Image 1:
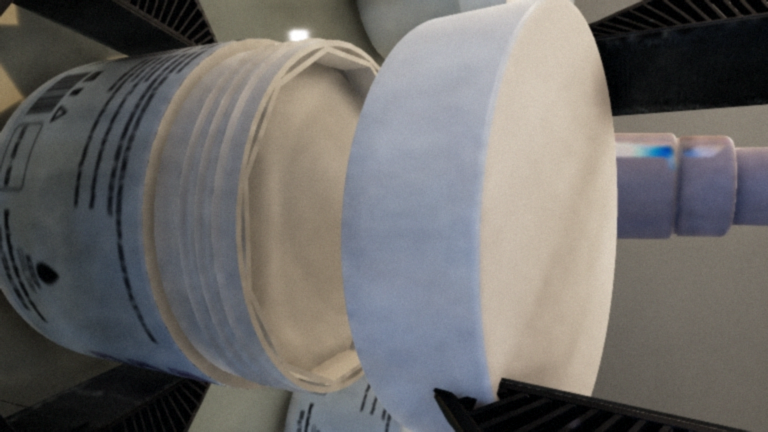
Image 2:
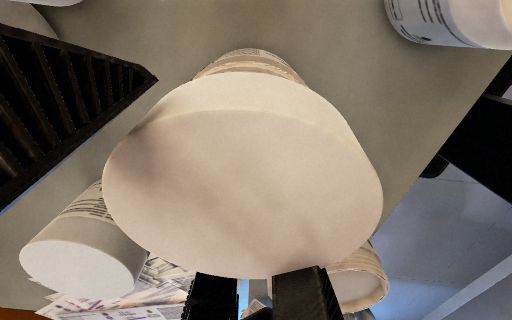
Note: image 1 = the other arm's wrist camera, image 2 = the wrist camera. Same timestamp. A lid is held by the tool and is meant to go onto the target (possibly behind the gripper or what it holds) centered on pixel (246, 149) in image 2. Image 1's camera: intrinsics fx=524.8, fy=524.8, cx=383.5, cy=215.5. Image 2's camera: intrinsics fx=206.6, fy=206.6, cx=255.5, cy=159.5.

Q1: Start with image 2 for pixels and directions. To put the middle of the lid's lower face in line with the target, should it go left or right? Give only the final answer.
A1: Left
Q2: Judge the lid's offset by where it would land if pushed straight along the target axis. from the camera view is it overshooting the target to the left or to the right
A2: to the right
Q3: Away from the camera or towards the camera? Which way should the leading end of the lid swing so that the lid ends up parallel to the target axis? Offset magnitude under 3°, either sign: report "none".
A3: Away
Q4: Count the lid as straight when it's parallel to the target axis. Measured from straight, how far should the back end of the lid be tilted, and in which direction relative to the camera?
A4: 8.4°, toward the camera
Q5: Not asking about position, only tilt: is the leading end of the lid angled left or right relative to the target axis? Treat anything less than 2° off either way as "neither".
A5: neither
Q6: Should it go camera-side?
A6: No.
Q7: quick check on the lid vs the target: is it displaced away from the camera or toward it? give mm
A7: toward the camera, 1.2 mm
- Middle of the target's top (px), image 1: (353,216)
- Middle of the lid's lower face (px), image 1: (466,226)
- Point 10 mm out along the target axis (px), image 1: (385,218)
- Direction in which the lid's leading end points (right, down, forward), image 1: [-0.82, -0.03, 0.57]
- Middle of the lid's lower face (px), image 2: (247,179)
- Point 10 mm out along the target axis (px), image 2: (245,157)
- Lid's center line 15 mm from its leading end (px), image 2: (244,205)
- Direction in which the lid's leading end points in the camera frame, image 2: [0.04, -0.64, 0.77]
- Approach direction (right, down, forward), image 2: [0.01, -0.53, 0.85]
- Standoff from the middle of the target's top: 32.3 mm
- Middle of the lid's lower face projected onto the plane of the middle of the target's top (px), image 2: (249,148)
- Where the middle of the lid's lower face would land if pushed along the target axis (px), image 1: (355,222)
